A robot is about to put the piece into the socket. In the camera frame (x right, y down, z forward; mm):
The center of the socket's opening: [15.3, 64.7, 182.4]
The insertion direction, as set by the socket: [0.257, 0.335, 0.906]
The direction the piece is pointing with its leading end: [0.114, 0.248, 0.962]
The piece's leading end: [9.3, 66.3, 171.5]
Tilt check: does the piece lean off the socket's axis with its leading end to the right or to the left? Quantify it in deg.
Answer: left, 8.3 deg
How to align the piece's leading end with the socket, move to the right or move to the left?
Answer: right
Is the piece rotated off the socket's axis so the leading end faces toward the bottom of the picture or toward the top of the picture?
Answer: up
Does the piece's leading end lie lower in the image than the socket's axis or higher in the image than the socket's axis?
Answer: lower
